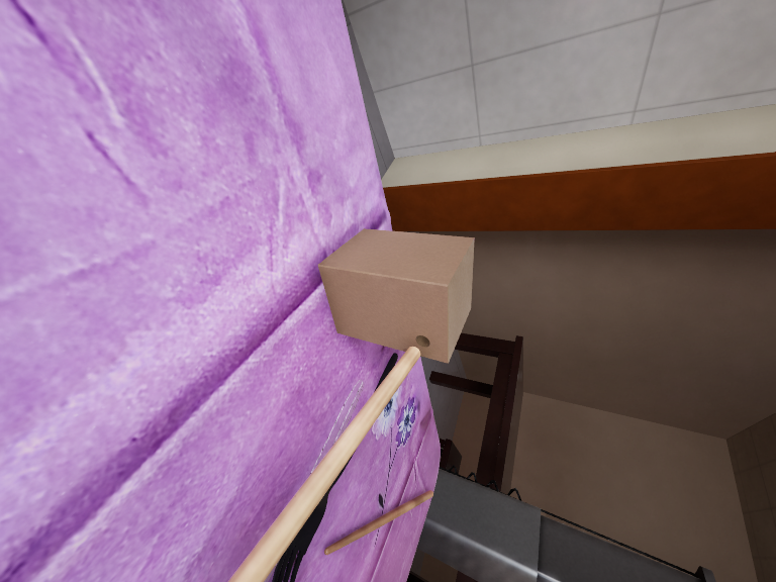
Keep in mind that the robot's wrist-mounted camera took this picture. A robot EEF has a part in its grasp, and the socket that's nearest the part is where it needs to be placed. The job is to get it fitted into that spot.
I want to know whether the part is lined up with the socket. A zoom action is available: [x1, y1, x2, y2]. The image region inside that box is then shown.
[360, 320, 470, 430]
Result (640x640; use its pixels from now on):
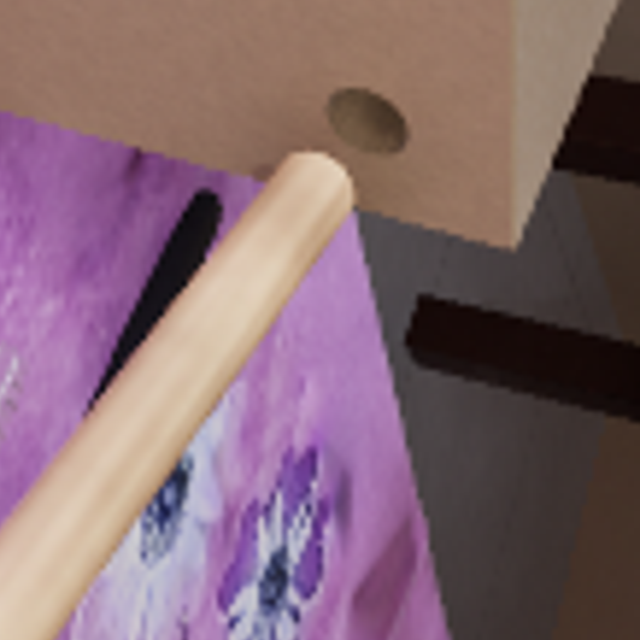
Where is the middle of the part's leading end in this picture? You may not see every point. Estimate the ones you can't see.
(320, 182)
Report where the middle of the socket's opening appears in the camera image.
(366, 122)
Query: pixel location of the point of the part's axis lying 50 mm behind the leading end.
(30, 577)
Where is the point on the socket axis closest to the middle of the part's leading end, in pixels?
(350, 153)
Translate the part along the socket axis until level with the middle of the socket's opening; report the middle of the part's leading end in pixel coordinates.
(336, 152)
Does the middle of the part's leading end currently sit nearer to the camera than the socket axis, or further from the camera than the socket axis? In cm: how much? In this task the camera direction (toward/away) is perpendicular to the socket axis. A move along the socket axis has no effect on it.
Further, 0.59 cm
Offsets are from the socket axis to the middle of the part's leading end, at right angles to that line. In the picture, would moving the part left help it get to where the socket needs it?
No
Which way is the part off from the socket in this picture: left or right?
left
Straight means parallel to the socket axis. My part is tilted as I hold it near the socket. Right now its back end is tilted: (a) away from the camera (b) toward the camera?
b
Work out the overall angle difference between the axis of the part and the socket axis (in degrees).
9°
